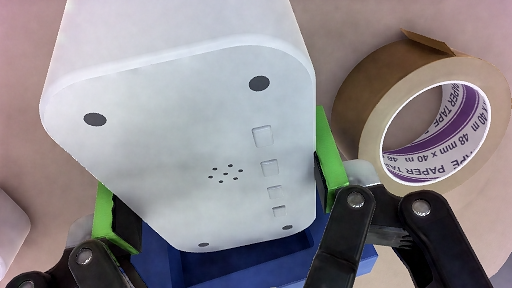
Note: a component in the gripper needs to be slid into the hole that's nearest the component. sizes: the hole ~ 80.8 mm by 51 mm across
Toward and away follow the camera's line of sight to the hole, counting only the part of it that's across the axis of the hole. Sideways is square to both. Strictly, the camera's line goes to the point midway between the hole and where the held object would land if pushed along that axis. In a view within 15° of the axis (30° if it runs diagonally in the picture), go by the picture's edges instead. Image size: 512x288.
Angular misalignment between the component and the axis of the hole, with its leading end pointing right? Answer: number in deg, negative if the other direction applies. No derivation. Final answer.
1

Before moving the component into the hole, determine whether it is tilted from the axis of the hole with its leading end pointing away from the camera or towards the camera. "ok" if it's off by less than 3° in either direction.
ok

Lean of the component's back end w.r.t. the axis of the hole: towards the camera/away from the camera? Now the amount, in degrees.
1° towards

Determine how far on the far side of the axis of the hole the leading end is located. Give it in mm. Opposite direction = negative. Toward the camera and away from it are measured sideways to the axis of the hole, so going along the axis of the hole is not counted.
6

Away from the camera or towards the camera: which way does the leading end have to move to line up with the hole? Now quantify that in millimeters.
6 mm towards

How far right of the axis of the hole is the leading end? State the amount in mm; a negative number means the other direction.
10

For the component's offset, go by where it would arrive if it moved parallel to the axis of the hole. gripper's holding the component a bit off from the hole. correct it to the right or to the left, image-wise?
to the left

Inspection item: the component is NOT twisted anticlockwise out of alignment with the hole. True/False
True

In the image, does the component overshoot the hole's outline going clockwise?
Yes.

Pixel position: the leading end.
(244,207)

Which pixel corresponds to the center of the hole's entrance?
(234,226)

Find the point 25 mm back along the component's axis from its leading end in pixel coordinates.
(236,188)

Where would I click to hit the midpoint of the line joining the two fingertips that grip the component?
(214,125)

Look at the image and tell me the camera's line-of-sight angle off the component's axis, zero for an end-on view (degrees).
25

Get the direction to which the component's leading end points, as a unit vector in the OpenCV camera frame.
[0.14, 0.55, 0.82]

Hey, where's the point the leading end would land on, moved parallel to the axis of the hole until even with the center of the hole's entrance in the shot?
(245,210)

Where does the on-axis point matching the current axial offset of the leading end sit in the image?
(232,223)
